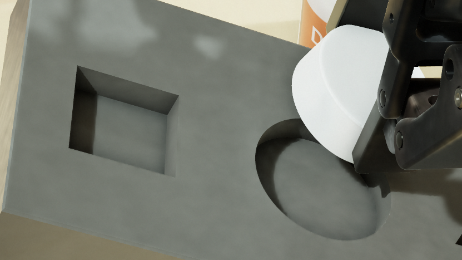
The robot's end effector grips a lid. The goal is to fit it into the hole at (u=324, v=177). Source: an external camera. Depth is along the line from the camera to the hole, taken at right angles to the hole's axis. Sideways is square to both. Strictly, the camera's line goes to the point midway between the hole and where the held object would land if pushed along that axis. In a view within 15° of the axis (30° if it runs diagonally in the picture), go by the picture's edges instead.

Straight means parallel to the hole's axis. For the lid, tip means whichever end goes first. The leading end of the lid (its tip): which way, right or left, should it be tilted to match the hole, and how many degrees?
Right, 9°
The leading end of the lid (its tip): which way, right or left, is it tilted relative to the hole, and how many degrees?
Left, 9°
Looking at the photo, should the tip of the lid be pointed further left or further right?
It should be pointed further right.
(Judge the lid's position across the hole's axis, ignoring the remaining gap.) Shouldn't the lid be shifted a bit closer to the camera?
Yes
